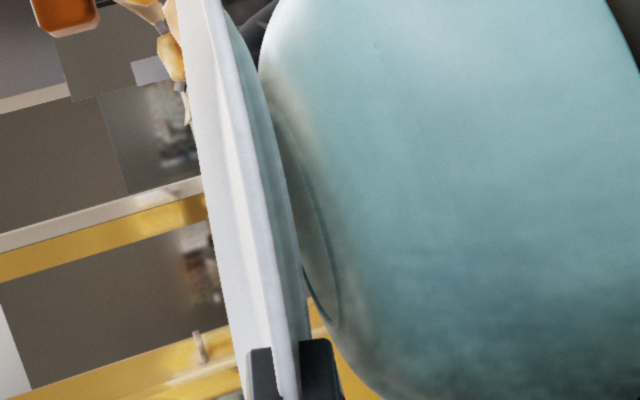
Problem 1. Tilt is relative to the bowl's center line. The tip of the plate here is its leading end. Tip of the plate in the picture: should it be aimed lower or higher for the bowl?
higher
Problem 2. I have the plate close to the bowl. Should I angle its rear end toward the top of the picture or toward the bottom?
Bottom
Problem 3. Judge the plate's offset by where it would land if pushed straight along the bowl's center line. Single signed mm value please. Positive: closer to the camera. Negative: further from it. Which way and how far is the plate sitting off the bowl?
-4.1
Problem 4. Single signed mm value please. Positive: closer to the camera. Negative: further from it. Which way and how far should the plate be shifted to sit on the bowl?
4.1
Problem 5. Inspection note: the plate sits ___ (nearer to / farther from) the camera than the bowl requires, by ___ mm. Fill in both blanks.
Farther from, 4.1 mm
